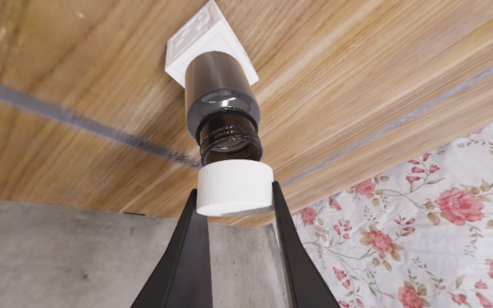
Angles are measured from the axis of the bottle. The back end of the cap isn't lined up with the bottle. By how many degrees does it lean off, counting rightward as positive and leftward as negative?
-10°

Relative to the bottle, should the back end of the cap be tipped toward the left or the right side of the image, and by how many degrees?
Toward the right side, 10 degrees

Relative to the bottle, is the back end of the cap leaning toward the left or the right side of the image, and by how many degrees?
Toward the left side, 10 degrees

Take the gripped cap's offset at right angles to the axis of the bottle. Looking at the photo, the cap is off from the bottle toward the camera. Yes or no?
No

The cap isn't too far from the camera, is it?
Yes, it is.

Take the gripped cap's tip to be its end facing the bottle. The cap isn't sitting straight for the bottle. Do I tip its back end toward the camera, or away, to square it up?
Toward
